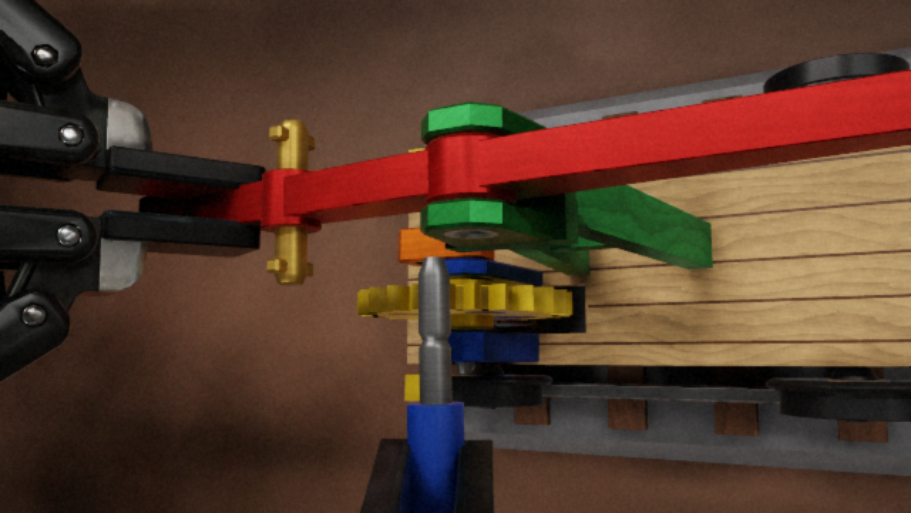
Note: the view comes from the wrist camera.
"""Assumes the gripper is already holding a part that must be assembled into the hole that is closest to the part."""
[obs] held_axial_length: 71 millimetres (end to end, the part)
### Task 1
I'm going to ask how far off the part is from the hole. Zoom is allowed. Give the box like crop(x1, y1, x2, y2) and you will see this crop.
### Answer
crop(320, 200, 520, 400)
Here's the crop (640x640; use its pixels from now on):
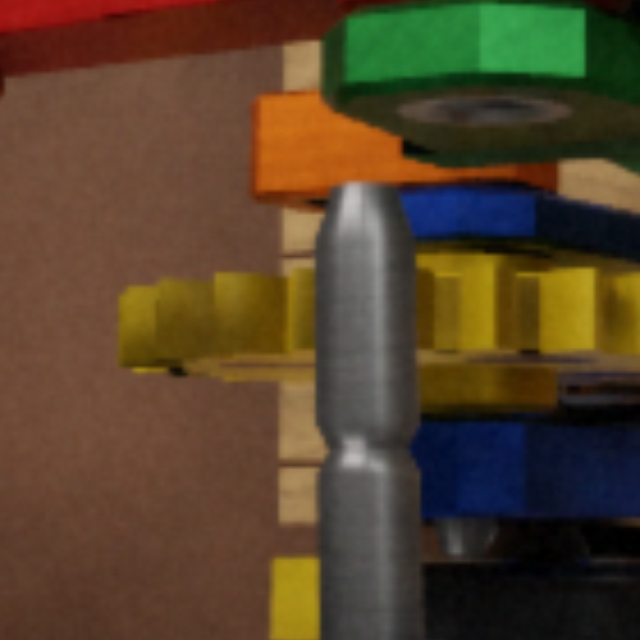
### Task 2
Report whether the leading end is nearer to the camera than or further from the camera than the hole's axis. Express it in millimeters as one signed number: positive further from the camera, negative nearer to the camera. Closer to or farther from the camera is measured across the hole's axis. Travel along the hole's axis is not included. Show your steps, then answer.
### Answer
Leading end at [364, 186], hole at [484, 109]
Gap along the axis ≈ 5.1 mm
Pushed straight in, it lands at [364, 113]
Its miss has a component of 3.9 px further from the camera
Scale that way ≈ 2.35 px/mm
Offset = 3.9 / 2.35 = 1.7 mm
Answer: 1.7
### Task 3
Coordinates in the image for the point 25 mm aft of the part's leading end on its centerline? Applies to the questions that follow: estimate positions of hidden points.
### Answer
[369, 553]
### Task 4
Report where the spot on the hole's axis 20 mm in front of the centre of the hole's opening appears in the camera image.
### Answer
[485, 402]
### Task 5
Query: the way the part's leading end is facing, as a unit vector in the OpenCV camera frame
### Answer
[-0.02, -0.99, 0.12]
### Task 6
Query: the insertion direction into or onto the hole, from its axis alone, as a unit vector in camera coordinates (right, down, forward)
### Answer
[0.00, -0.99, 0.13]
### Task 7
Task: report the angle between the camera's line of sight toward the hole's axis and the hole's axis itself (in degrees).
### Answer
81 degrees
